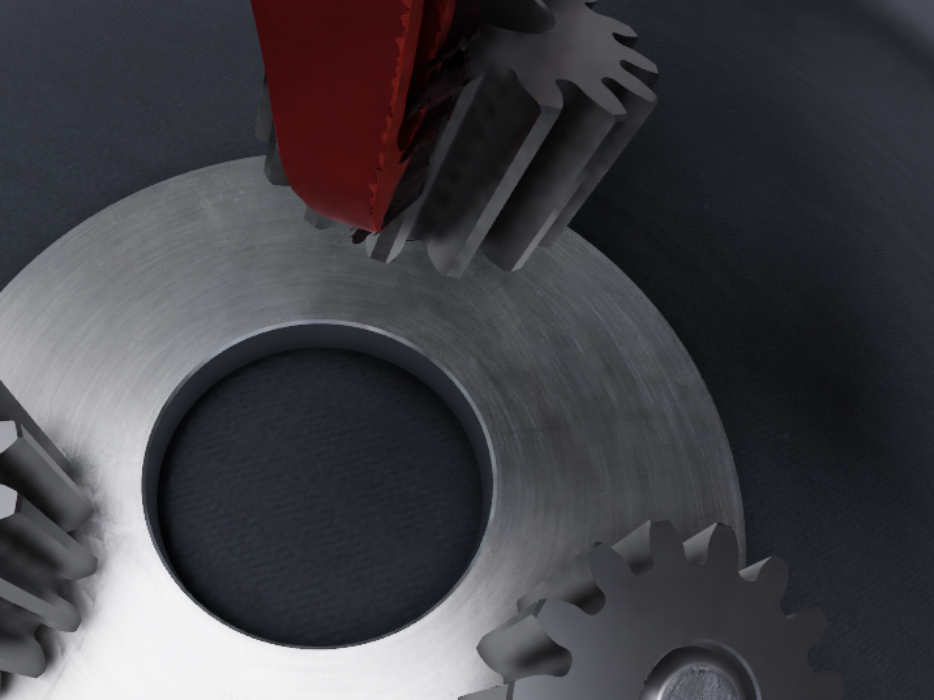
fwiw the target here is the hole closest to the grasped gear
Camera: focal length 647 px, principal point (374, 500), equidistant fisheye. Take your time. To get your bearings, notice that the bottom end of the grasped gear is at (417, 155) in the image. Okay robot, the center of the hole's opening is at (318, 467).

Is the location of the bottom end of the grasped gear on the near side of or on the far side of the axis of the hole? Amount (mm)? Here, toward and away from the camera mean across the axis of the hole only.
Far side, 33.5 mm

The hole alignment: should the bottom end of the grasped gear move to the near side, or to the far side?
Near side

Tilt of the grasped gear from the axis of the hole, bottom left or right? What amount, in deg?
Left, 11°

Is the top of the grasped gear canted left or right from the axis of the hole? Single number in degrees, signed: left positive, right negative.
-11

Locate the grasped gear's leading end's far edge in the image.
(420, 74)

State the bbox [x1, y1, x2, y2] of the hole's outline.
[145, 321, 494, 645]

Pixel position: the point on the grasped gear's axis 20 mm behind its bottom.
(470, 34)

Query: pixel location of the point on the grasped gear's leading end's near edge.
(411, 273)

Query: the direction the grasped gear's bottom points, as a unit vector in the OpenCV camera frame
[-0.25, 0.32, 0.91]

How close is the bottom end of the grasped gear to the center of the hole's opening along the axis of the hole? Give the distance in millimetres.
28.9 mm

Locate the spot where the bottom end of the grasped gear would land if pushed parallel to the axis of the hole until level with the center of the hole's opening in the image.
(396, 288)

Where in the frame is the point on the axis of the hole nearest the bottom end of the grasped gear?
(315, 355)
